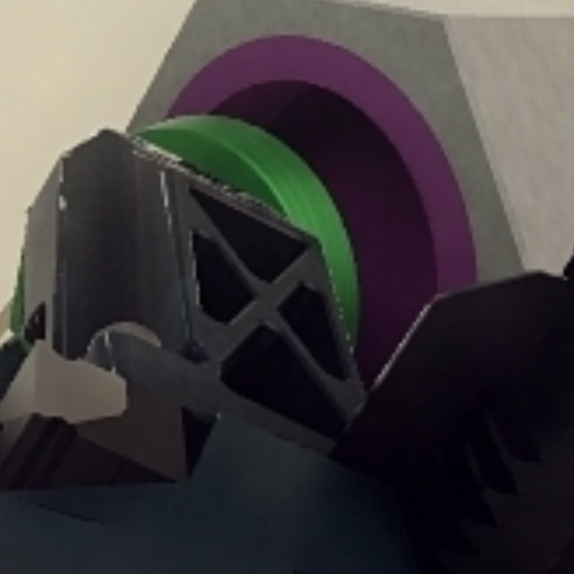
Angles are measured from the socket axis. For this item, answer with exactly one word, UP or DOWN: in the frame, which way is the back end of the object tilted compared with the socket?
UP
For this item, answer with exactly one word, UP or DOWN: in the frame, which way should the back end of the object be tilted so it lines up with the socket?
DOWN
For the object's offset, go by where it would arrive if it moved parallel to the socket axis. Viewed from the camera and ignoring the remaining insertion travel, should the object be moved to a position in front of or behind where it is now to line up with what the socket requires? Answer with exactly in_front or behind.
in_front
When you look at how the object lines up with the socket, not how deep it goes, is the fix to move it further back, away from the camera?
No
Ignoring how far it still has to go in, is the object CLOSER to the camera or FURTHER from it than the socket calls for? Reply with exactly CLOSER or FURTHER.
FURTHER
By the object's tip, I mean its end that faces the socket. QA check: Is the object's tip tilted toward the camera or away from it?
The tip is tilted 12° away from the camera.
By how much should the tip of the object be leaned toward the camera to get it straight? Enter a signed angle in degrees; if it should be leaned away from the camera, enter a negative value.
12°
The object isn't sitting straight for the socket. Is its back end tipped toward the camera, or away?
Toward
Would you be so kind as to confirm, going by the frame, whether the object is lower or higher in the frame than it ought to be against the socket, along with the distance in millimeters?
Lower, 2.4 mm
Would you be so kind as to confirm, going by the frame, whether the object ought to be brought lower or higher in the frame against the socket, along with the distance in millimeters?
Higher, 2.4 mm
